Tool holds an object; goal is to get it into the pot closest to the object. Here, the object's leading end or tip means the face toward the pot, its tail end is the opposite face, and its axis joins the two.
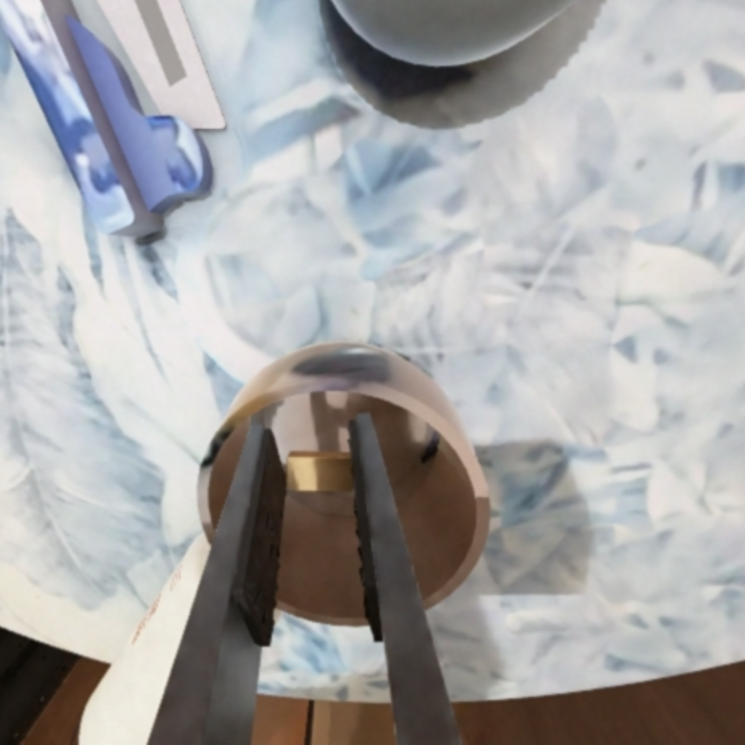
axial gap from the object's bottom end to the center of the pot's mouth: 4.2 mm
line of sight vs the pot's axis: 39.8°
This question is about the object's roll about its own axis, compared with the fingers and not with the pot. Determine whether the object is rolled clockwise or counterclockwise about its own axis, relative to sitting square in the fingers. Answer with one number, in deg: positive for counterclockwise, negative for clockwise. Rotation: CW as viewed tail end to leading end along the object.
-6.7
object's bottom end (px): (320, 467)
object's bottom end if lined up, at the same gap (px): (335, 524)
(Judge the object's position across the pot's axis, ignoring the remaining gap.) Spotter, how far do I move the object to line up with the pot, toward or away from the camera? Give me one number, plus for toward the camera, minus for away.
-20.7 mm
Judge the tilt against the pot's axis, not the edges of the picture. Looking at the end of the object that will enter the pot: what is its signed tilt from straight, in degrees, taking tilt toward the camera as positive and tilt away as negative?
-11.4°
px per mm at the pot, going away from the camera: 2.5
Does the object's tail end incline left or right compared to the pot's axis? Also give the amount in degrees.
right, 0.6°
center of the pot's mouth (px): (335, 515)
